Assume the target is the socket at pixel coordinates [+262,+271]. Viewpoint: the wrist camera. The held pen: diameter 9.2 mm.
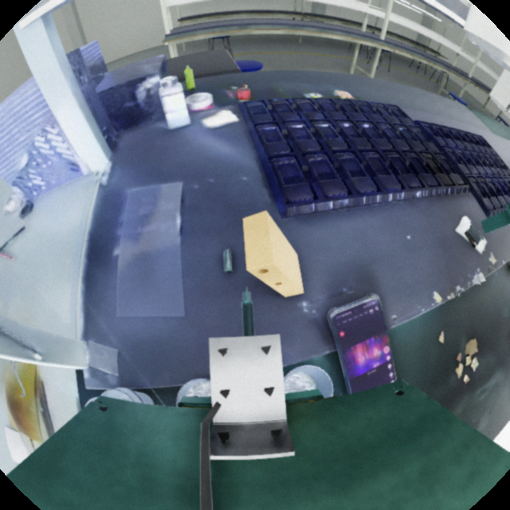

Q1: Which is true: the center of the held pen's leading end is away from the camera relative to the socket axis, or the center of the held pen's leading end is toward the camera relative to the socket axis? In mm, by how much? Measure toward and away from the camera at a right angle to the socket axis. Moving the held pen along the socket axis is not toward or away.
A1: Can't tell exactly from this view: probably between 9.0 mm toward and 2.0 mm away. I'd look again from closer, or from another side.
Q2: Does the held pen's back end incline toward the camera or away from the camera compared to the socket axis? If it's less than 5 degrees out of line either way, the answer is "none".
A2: none
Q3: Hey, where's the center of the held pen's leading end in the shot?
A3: [246, 286]
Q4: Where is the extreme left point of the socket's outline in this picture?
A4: [257, 271]
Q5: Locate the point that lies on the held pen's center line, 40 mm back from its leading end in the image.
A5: [248, 332]
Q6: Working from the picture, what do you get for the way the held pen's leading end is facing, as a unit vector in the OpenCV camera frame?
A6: [-0.07, -0.90, 0.42]
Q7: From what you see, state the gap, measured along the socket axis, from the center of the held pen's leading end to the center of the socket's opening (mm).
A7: 13.1 mm
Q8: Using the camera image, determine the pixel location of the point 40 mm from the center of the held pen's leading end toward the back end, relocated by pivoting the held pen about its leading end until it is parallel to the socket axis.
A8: [249, 332]
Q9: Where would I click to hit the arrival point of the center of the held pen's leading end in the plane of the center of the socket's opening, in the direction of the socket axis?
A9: [245, 272]
